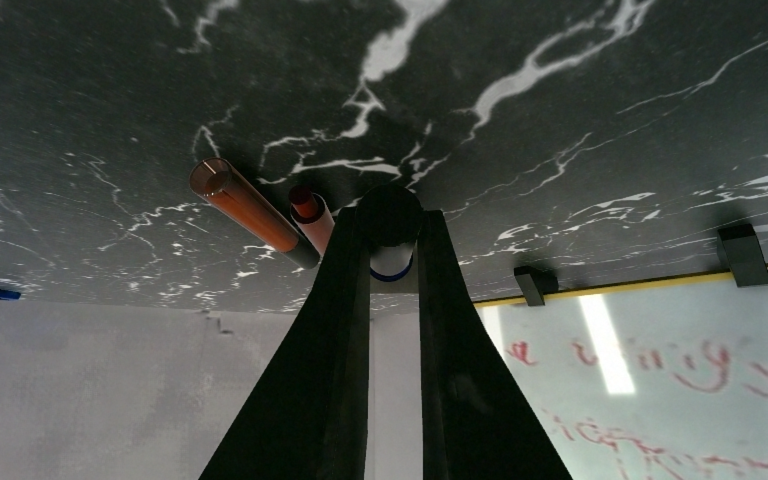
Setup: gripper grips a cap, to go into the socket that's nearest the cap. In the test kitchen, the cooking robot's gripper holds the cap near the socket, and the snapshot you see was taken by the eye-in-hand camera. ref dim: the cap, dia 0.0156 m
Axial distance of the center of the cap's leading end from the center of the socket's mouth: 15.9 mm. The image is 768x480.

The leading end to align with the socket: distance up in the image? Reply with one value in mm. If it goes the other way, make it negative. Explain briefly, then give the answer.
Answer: Leading end at (388, 254), socket at (388, 256)
Gap along the axis ≈ 15.9 mm
Pushed straight in, it lands at (387, 257)
Its miss has a component of 0.2 px down in the image
Scale that way ≈ 2.42 px/mm
Offset = 0.2 / 2.42 = 0.1 mm
Final answer: 0.1
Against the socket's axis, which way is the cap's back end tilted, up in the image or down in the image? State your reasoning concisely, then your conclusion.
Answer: Leading end at (388, 254)
30 mm back along its center line: (389, 227)
If it were straight, that would be at (389, 247)
The difference has a component of 20.3 px up in the image
At about 3.83 px/mm, that's 20.3 / 3.83 = 5.3 mm
Its back end leans asin(5.3 / 30) = 10° that way, so its leading end points down in the image
Final answer: up
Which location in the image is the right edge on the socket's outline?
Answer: (410, 256)
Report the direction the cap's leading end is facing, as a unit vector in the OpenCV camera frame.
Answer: [0.01, 0.29, 0.96]
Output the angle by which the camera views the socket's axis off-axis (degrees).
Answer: 3 deg
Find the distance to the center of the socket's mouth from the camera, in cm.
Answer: 12.1 cm
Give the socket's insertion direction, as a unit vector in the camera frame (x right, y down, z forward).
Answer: [0.00, 0.11, 0.99]
